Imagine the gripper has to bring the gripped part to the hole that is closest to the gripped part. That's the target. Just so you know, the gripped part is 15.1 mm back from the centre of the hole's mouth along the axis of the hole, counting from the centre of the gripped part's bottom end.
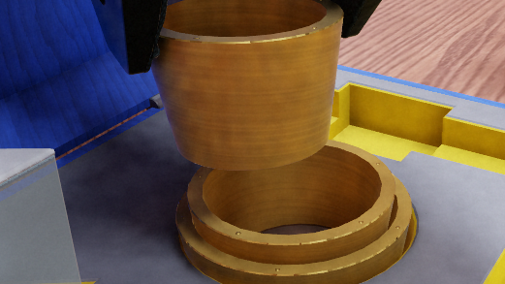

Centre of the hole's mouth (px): [294, 184]
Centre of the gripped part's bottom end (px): [254, 139]
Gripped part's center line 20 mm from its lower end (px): [247, 57]
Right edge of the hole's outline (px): [380, 179]
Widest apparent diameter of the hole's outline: 178 px
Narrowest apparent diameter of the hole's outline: 91 px
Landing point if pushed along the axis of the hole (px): [258, 194]

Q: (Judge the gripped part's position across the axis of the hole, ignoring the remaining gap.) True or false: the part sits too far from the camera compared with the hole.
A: False

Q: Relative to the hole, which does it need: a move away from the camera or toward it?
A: away

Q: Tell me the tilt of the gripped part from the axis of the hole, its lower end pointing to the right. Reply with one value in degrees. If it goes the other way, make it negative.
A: 2

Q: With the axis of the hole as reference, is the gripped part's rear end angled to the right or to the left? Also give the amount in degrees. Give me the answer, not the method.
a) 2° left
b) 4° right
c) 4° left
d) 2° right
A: a

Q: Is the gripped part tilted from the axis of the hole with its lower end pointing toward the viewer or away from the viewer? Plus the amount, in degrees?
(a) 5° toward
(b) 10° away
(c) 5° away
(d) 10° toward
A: a

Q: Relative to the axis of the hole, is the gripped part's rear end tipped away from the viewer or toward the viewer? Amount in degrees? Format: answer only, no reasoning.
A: Away, 5°
